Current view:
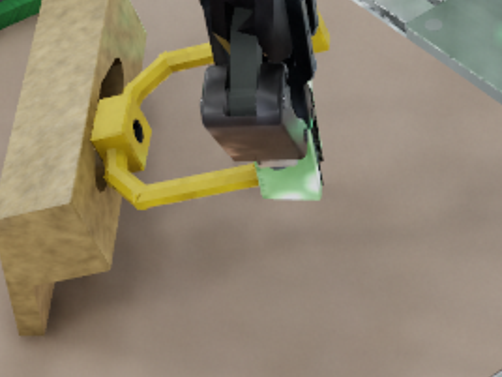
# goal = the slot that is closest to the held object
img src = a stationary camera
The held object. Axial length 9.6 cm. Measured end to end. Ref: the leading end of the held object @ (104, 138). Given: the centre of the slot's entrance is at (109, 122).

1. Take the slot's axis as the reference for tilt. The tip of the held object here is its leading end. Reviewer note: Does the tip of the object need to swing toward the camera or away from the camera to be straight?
The tip needs to swing 2° toward the camera.
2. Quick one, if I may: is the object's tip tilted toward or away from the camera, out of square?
Away
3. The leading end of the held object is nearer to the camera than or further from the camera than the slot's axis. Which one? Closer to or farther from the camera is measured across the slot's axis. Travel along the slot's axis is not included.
nearer
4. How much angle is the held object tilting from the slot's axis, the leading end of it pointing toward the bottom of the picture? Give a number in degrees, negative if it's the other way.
-1
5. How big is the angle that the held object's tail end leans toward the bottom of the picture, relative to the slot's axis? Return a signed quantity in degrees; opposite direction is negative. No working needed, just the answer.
1
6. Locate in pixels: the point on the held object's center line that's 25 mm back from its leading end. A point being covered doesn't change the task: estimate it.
(157, 127)
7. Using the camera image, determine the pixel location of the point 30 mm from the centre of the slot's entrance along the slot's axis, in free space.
(172, 107)
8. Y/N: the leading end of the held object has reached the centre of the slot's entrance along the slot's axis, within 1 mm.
yes
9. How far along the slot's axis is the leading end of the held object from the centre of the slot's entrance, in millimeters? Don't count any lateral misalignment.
1.0 mm
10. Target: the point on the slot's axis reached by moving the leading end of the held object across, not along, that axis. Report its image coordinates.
(111, 122)
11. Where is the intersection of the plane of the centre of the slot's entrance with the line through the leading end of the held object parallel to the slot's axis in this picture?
(102, 139)
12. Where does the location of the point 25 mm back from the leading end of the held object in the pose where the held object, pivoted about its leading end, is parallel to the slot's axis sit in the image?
(157, 125)
